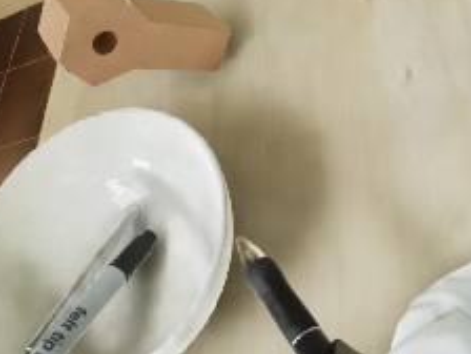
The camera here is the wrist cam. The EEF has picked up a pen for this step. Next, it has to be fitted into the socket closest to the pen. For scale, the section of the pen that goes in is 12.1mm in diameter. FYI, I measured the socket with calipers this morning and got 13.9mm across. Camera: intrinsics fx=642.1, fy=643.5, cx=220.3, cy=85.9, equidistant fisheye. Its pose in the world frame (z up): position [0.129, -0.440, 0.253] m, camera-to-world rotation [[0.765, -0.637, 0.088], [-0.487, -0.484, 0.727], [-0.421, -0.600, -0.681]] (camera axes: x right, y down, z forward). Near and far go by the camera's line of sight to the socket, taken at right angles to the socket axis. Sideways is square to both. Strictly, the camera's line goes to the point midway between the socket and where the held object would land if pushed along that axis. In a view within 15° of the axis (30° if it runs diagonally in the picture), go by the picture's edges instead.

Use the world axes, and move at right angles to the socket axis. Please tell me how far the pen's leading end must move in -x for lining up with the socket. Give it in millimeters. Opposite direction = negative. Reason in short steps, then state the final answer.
Move right ≈ 6.9 mm, along [1.00, 0.00, -0.03]
Move away from the camera ≈ -2.1 mm, along [-0.03, 0.00, -1.00]
x: 6.9 × 1.0 + -2.1 × -0.03 = 7.0 mm
=> -7.0
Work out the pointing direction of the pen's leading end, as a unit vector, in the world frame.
[0.07, 1.00, 0.05]
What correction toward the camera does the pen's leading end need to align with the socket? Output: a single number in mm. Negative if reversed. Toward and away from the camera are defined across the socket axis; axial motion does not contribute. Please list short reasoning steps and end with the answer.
Leading end at (239,238), socket at (104,42)
Gap along the axis ≈ 146.7 mm
Pushed straight in, it lands at (96,53)
Its miss has a component of 3.3 px away from the camera
Scale that way ≈ 1.59 px/mm
Offset = 3.3 / 1.59 = 2.1 mm
=> 2.1
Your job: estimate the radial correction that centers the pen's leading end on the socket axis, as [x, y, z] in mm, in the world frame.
[7.0, 0.0, 1.9]
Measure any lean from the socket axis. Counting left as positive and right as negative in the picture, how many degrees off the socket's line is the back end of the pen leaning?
4°
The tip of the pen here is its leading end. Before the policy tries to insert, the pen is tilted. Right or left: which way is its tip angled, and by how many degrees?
Right, 4 degrees
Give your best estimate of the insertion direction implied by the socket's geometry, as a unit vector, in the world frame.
[0.00, 1.00, 0.00]
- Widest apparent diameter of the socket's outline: 27 px
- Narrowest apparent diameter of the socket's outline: 22 px
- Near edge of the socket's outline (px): (98,33)
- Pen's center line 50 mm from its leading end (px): (312,346)
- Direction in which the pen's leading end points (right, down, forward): [-0.45, -0.56, 0.70]
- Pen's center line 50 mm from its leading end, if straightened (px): (319,337)
